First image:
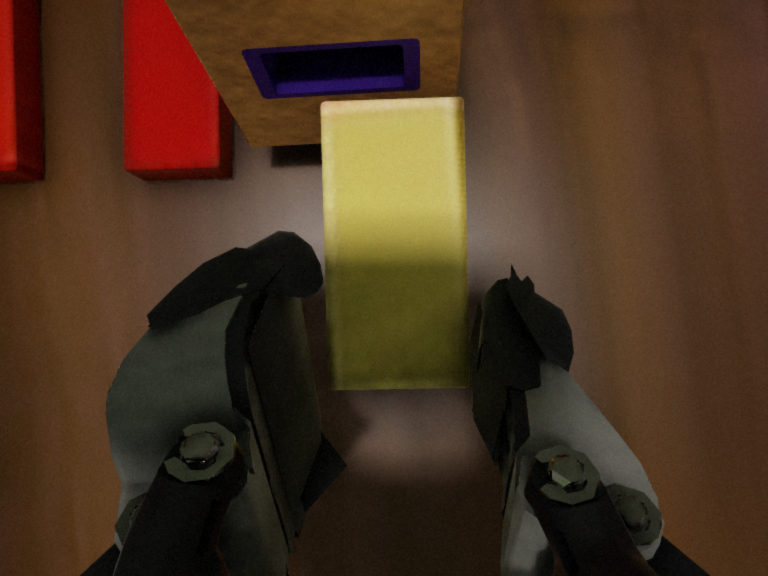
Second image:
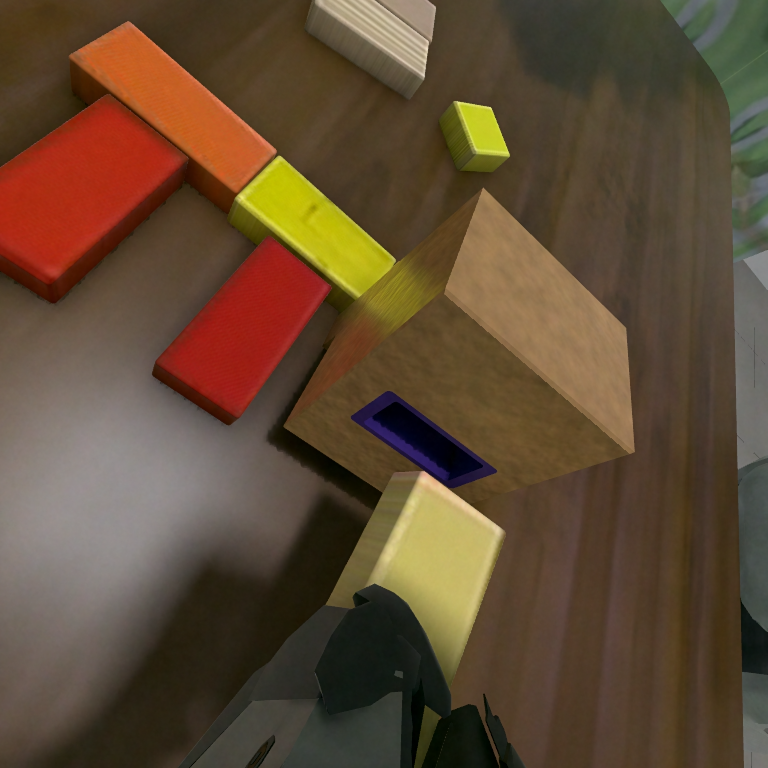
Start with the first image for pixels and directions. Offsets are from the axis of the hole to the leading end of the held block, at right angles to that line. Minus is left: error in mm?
12 mm
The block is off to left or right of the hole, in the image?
Right
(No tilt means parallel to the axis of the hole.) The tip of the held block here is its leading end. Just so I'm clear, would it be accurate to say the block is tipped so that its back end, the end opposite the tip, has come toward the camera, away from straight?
No
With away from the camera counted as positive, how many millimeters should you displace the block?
1 mm
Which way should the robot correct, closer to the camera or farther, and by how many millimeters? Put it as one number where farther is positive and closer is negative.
+1 mm
